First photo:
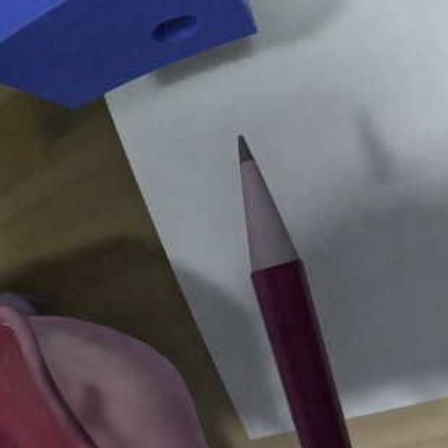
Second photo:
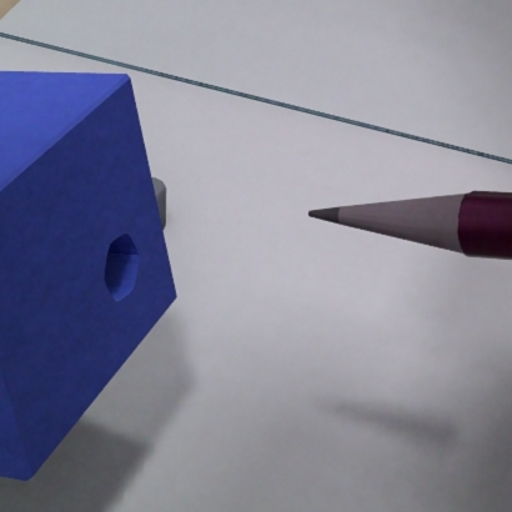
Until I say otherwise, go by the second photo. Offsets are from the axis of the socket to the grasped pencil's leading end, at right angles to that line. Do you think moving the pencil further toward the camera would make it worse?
No

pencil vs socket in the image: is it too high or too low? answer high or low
high
